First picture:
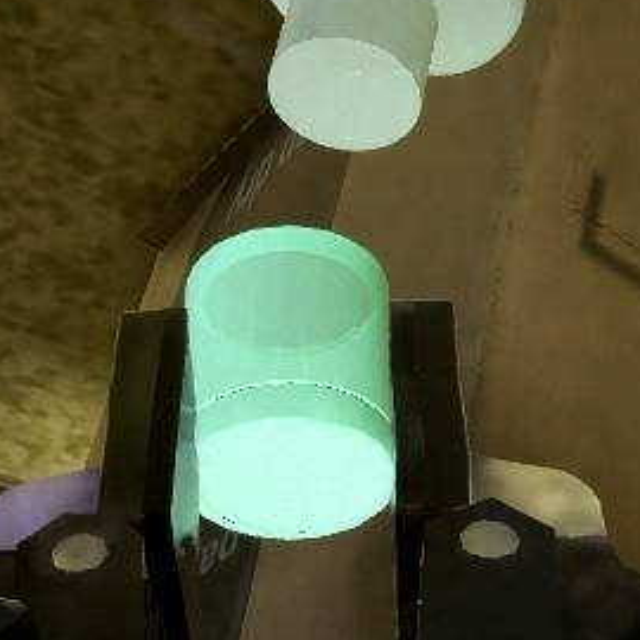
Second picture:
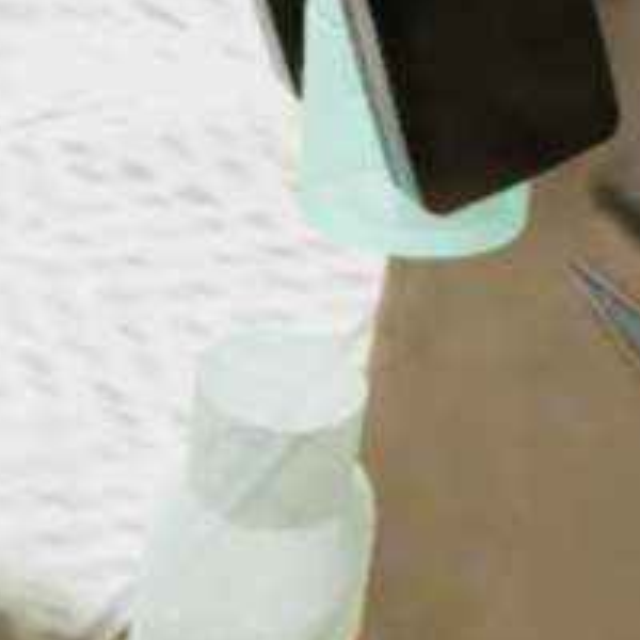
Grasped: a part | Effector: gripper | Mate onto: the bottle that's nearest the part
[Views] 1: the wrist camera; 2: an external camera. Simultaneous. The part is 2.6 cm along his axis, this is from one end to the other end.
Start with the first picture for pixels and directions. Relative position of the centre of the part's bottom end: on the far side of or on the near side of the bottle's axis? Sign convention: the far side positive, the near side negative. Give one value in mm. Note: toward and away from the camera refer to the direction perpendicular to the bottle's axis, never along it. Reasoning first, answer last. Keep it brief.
The first picture: leading end at (286, 291), bottle at (343, 95)
The second picture: leading end at (412, 213), bottle at (281, 378)
Let g be the gap along the axis, d the offset away from the first picture's camera, and s the offset to the right in the first picture
s ≈ -0.8 mm
In the first picture it looks 22.4 mm out along the axis: 0.71 g + 0.71 d = 22.4
In the second picture it looks 10.7 mm across the axis (right is positive): 0.96 d - 0.26 s = 10.7
Solving: g = 20.6 mm, d = 10.9 mm
Answer: 10.9
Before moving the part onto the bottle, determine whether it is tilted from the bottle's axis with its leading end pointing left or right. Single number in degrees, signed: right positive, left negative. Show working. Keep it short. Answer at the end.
Leading end at (286, 291)
20 mm back along its center line: (288, 439)
If it were straight, that would be at (249, 436)
The difference has a component of 38.1 px right
At about 9.57 px/mm, that's 38.1 / 9.57 = 4.0 mm
Its tail end leans asin(4.0 / 20) = 12° that way, so its leading end points left
Answer: -12
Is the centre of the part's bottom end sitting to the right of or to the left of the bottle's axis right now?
left
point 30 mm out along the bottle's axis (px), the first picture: (292, 297)
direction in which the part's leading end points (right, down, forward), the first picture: [0.02, -0.80, 0.60]
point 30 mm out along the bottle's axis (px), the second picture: (313, 126)
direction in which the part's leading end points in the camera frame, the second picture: [-0.11, 0.84, 0.54]
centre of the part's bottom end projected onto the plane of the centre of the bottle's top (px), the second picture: (386, 381)
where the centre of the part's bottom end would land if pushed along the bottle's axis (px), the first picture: (320, 157)
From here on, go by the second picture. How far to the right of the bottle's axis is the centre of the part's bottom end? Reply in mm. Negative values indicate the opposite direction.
10.7
